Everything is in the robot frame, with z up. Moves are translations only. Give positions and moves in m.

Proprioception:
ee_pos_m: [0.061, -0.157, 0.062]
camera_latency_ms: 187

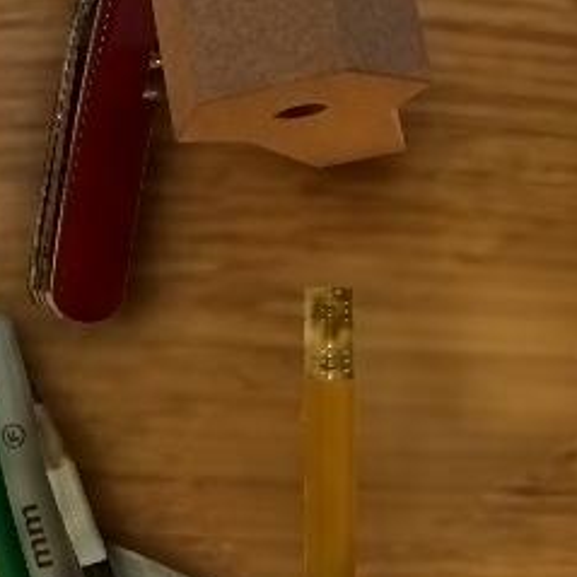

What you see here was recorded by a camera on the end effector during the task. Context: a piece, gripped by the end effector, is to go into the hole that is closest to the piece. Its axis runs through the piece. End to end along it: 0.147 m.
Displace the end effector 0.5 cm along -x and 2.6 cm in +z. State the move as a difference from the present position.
[-0.005, 0.000, 0.026]
